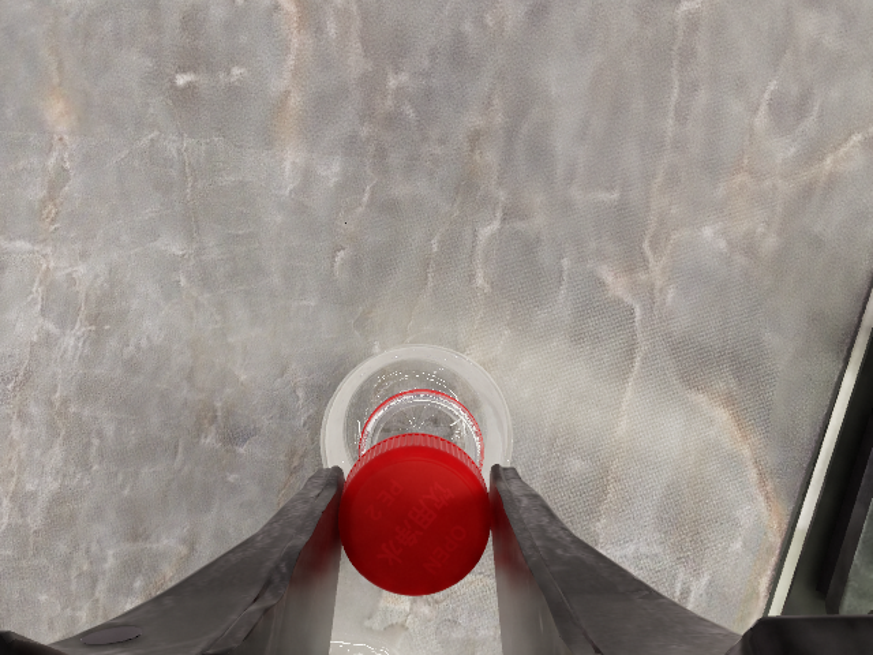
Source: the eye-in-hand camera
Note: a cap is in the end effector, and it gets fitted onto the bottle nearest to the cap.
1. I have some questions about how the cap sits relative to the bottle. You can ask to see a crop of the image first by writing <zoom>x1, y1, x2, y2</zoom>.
<zoom>170, 260, 560, 650</zoom>
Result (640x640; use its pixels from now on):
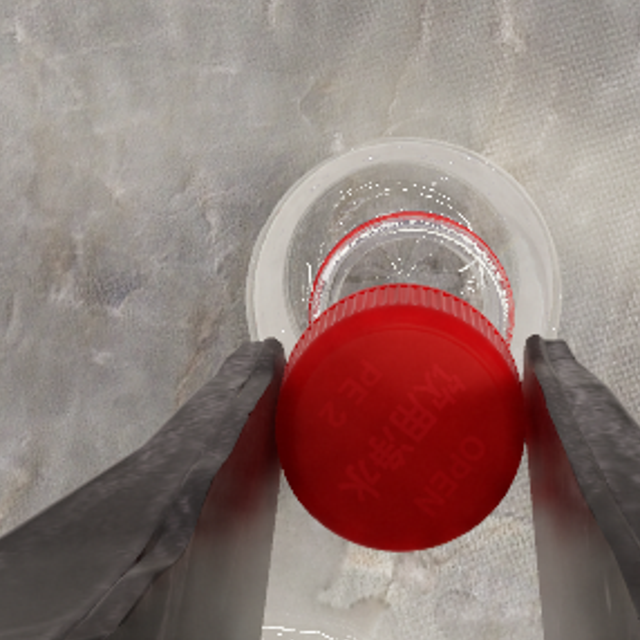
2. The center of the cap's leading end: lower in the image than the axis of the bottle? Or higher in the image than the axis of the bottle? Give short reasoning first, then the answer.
Leading end at (401, 403), bottle at (413, 320)
Gap along the axis ≈ 11.2 mm
Pushed straight on, it lands at (400, 391)
Its miss has a component of 70.1 px toward the bottom of the picture
Scale that way ≈ 7.99 px/mm
Offset = 70.1 / 7.99 = 8.8 mm
Answer: lower
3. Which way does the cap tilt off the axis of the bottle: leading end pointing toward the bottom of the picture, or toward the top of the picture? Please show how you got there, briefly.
Leading end at (401, 403)
10 mm back along its center line: (401, 429)
If it were straight, that would be at (402, 415)
The difference has a component of 14.4 px toward the bottom of the picture
At about 9.31 px/mm, that's 14.4 / 9.31 = 1.5 mm
Its rear end leans asin(1.5 / 10) = 9° that way, so its leading end points toward the top of the picture
Answer: up
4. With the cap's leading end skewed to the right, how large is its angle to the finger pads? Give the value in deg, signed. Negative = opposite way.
-1
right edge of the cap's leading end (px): (522, 402)
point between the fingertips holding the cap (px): (400, 335)
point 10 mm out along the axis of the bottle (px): (414, 326)
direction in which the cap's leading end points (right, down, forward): [-0.03, -0.06, 1.00]
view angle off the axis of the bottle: 4 deg
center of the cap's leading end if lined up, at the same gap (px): (414, 327)
